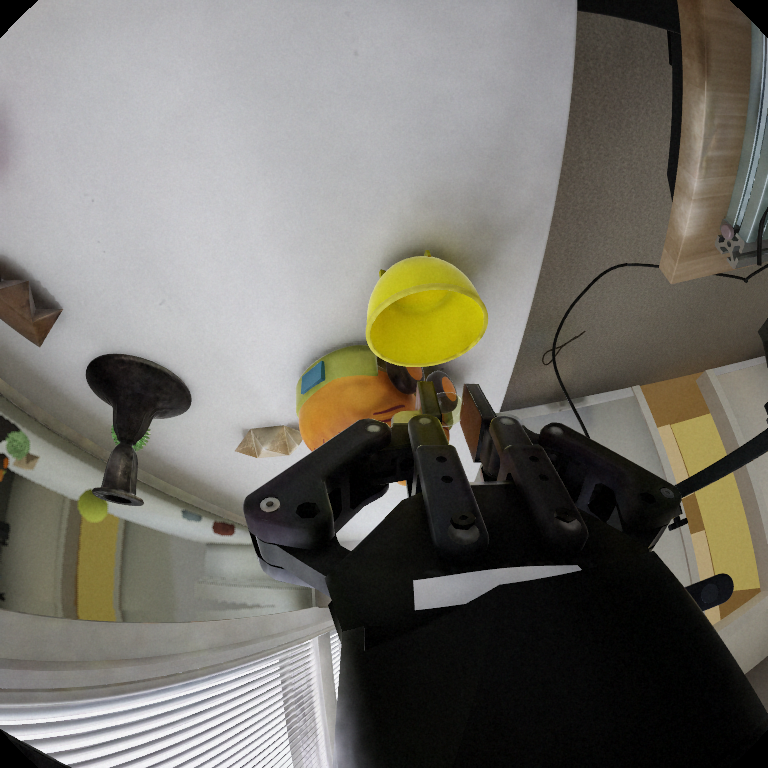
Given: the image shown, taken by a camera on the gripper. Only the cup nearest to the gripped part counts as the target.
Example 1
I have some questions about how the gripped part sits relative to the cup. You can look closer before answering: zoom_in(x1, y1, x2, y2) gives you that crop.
zoom_in(280, 240, 520, 480)
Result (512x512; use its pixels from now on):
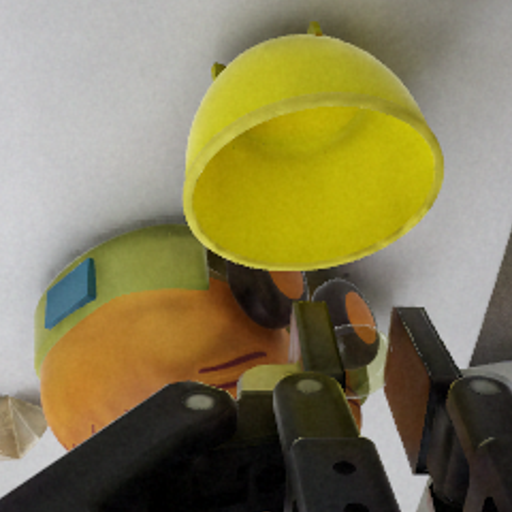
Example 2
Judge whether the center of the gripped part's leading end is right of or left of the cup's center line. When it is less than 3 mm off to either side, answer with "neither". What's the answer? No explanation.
neither
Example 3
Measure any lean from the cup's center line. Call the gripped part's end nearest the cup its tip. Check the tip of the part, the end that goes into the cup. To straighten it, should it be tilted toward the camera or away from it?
Toward the camera
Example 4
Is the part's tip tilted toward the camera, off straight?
No.
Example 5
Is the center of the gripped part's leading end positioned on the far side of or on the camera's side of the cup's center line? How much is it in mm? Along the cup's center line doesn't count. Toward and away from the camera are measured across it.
Far side, 26 mm
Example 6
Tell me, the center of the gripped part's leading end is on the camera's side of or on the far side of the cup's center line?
Far side
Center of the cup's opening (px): [316, 197]
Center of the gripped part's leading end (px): [351, 355]
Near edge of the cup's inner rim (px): [296, 111]
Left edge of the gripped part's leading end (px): [310, 364]
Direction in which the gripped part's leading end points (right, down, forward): [0.01, -0.53, 0.85]
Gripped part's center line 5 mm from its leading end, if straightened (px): [355, 375]
